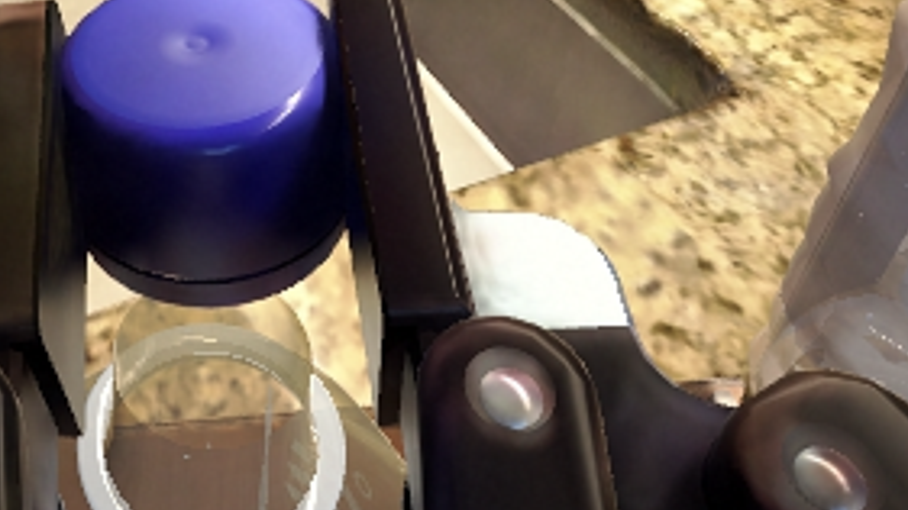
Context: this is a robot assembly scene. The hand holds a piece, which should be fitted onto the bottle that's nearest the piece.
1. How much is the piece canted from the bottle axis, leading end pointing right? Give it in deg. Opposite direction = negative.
4
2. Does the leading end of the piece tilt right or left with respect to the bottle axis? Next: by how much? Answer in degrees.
4 deg right
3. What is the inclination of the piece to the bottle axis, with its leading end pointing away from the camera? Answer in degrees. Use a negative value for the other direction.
-4
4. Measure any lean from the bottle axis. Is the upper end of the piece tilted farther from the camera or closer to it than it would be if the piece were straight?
farther
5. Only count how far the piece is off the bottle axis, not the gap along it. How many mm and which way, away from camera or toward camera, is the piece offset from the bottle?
5.7 mm away from the camera.
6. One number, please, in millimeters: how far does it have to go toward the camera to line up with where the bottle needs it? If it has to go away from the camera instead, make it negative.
+5.7 mm
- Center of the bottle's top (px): (211, 353)
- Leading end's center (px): (211, 202)
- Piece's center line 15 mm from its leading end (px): (201, 96)
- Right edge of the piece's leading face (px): (350, 198)
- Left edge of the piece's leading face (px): (76, 207)
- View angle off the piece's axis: 45 deg
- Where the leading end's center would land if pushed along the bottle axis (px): (211, 310)
